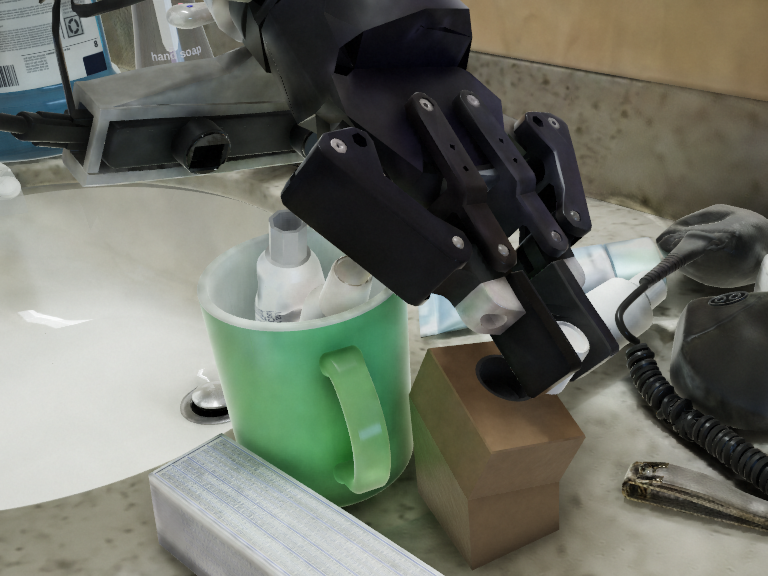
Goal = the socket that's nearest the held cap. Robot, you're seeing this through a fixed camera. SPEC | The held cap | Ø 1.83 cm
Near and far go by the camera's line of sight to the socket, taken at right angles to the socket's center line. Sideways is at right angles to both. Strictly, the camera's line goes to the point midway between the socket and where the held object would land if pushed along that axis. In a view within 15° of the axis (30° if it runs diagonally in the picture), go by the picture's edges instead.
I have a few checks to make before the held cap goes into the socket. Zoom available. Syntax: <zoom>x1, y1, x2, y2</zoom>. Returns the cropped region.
<zoom>460, 300, 620, 460</zoom>
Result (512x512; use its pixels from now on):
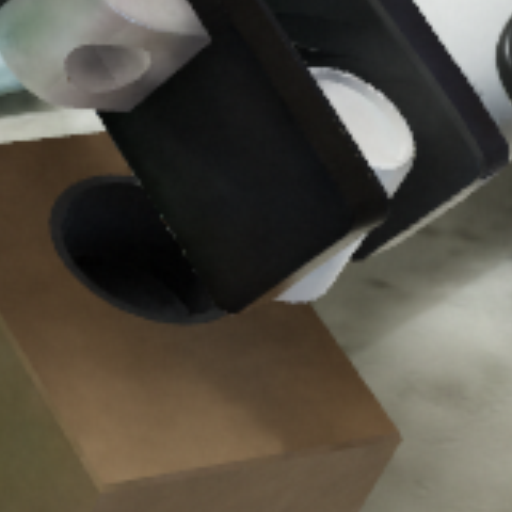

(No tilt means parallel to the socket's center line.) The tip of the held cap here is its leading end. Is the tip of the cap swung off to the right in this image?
No.
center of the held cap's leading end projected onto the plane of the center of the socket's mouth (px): [236, 277]
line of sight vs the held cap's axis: 55.5°
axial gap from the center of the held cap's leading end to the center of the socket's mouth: 5.9 mm
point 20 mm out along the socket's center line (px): [215, 114]
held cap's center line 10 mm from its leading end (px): [305, 178]
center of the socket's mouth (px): [149, 247]
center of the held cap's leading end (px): [256, 240]
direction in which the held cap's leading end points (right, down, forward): [-0.41, 0.70, 0.58]
